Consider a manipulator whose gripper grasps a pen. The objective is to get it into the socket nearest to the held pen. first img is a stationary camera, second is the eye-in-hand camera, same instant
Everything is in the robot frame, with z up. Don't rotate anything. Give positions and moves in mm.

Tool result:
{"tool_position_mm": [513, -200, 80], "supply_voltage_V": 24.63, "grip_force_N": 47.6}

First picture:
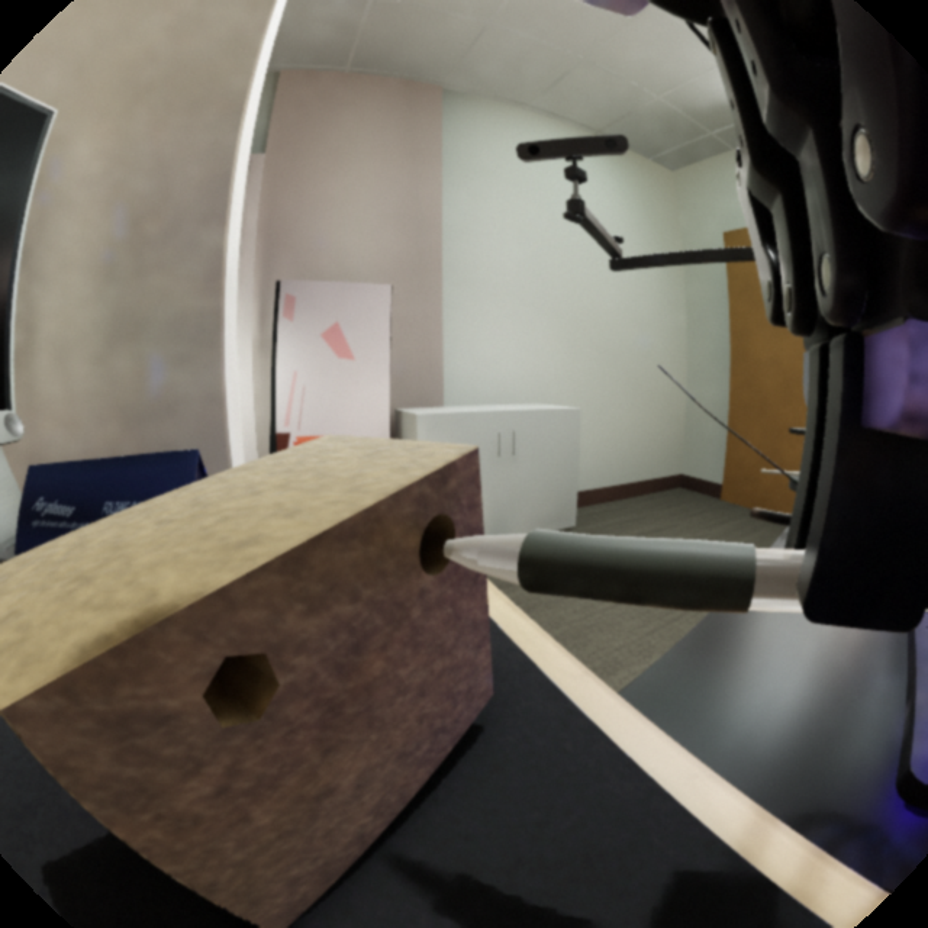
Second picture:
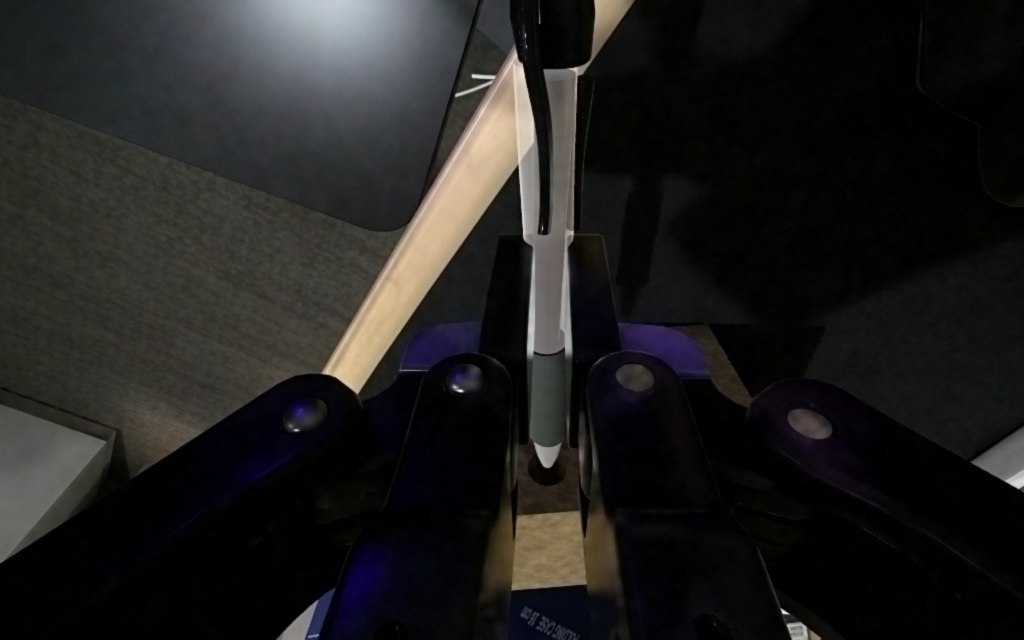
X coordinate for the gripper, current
513
